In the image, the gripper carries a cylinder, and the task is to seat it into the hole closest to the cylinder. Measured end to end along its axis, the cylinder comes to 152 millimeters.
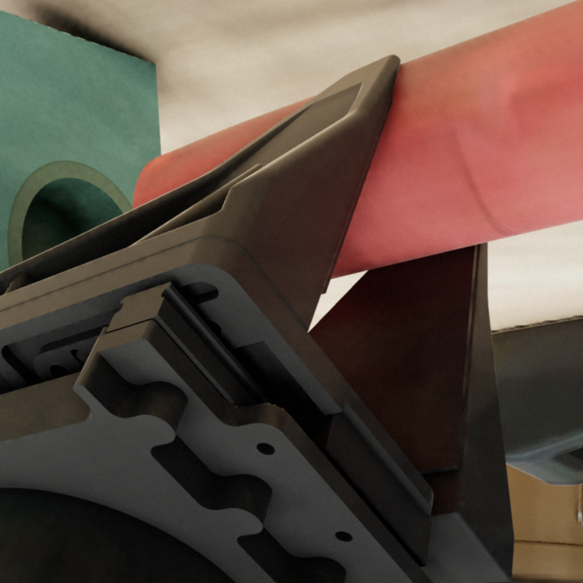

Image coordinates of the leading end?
(182, 232)

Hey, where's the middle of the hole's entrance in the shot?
(84, 259)

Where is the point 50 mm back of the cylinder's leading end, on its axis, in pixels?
(361, 178)

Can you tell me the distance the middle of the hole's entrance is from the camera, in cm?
25.4 cm

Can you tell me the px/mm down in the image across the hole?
3.8

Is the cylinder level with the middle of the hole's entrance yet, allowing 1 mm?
No

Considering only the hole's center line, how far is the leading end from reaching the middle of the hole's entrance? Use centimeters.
3.4 cm

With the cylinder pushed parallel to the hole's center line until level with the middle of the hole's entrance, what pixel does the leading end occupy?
(88, 256)

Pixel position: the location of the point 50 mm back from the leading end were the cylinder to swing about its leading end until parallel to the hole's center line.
(358, 189)

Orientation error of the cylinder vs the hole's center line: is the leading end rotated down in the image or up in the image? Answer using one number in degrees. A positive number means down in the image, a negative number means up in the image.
2

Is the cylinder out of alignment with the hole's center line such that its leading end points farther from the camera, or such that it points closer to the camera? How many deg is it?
Closer, 3°

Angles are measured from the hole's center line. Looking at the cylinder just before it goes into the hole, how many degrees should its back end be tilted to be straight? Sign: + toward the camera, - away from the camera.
+3°

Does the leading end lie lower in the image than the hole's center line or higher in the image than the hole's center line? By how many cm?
Higher, 0.1 cm

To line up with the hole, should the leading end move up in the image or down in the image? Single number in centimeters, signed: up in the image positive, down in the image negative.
-0.1

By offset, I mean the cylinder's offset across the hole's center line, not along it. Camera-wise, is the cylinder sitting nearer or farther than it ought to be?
farther
